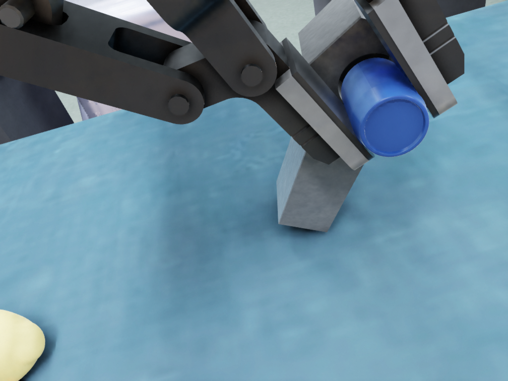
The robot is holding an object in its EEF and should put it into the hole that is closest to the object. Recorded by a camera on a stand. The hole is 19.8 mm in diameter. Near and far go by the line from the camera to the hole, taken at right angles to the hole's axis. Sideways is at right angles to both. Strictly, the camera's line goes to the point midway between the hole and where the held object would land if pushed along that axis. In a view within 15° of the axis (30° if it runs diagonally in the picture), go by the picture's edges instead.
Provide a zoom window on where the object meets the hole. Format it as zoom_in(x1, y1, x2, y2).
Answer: zoom_in(318, 20, 508, 210)
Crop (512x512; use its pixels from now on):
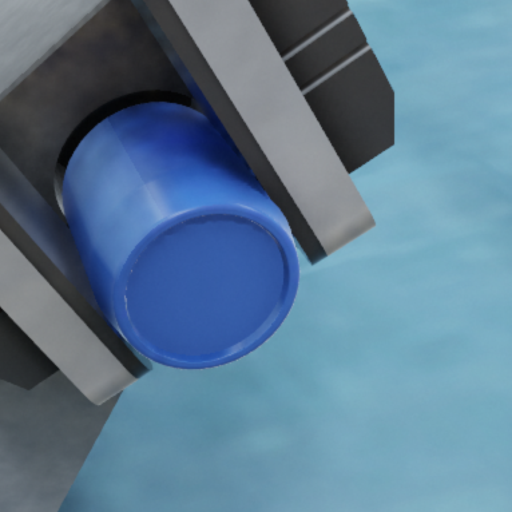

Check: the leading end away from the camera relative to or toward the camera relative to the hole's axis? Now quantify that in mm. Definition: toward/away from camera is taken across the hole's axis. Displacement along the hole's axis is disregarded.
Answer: Toward, 0.3 mm

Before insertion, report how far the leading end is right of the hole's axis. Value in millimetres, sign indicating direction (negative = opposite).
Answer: 0.1

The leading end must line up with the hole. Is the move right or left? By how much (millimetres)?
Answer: Left, 0.1 mm

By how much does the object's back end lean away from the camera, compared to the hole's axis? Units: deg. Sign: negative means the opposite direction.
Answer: -9

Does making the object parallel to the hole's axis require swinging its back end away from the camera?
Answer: Yes
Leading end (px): (146, 185)
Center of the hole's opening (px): (139, 171)
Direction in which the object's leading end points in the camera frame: [0.04, -0.54, 0.84]
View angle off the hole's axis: 31°
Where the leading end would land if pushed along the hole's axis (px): (139, 168)
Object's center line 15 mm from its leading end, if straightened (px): (175, 256)
